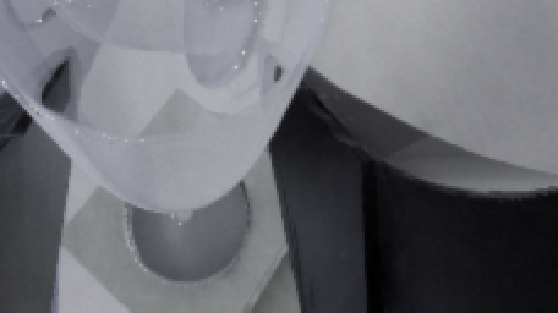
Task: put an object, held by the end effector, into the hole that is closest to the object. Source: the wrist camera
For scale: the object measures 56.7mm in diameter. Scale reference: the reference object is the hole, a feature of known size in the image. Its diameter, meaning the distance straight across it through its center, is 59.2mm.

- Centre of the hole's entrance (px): (186, 209)
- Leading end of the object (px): (185, 215)
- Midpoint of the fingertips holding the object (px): (169, 41)
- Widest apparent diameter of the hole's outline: 137 px
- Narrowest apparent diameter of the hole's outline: 126 px
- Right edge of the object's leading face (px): (247, 214)
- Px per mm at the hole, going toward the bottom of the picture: 2.3
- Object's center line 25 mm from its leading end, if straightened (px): (178, 201)
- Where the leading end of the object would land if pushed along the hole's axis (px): (186, 218)
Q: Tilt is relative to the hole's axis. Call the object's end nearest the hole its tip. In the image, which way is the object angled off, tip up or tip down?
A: Tip up
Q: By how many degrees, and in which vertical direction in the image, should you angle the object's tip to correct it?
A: 2.1° down
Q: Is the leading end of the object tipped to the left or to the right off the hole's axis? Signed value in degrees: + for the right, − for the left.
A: -5.3
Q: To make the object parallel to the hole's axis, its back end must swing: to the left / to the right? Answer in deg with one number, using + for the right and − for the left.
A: -5.3
